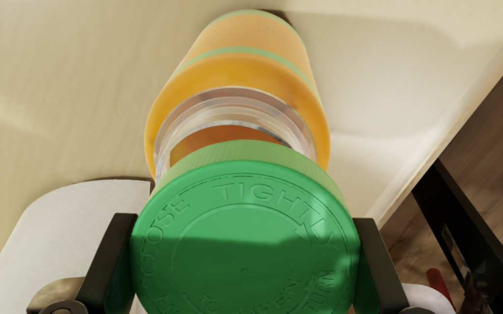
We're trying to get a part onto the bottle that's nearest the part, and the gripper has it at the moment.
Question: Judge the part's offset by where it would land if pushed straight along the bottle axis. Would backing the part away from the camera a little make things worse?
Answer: No

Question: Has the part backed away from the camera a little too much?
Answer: No

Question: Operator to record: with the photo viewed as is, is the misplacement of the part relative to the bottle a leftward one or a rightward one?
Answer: Rightward

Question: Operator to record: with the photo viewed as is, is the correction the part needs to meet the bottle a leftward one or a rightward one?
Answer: Leftward

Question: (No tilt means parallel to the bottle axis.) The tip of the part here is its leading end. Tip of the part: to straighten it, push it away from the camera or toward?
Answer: Toward

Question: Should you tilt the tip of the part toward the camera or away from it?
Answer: toward
